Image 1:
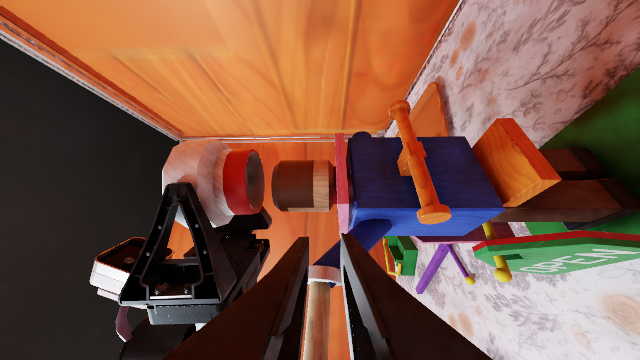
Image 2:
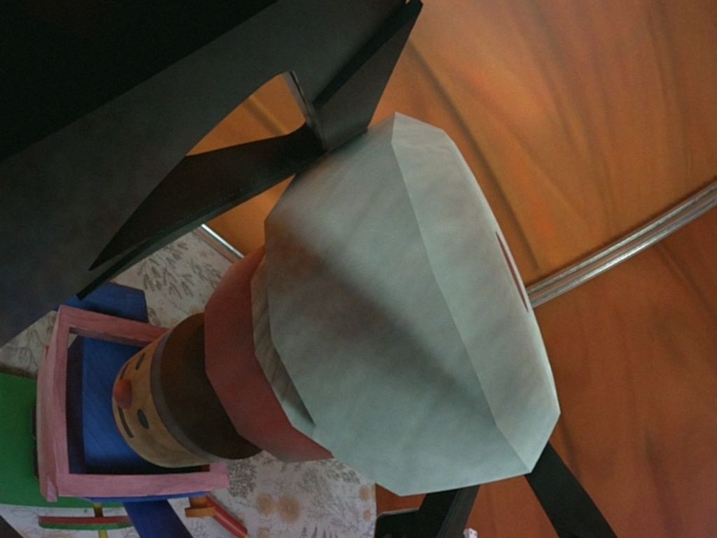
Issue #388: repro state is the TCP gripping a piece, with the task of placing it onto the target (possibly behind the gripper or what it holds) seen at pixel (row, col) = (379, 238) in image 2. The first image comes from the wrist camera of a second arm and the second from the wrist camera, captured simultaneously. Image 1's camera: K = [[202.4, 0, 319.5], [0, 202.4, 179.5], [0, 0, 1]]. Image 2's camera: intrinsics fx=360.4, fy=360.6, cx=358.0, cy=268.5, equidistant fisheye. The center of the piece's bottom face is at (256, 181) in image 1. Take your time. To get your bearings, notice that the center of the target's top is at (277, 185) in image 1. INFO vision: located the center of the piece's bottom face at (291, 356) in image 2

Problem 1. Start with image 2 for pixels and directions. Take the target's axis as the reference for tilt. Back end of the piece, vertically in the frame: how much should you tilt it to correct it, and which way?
3.4°, up
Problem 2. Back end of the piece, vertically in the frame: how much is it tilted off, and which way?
3.4°, down
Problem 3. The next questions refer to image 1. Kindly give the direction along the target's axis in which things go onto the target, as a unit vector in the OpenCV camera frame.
[1.00, -0.01, -0.03]
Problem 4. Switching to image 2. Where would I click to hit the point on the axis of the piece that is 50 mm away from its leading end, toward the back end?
(468, 289)
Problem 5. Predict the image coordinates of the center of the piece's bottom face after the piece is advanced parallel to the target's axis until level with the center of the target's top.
(249, 374)
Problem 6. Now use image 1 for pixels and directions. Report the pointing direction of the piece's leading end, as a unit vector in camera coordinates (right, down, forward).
[1.00, -0.05, 0.01]
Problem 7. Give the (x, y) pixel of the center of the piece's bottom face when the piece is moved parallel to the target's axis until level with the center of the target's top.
(276, 181)
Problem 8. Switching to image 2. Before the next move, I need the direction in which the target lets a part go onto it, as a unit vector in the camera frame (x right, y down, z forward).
[-0.80, 0.44, 0.41]
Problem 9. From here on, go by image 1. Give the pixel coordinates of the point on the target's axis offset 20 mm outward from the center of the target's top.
(255, 185)
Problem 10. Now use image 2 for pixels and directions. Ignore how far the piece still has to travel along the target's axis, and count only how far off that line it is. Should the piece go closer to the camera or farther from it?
Closer
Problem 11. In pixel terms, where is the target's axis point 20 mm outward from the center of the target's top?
(285, 359)
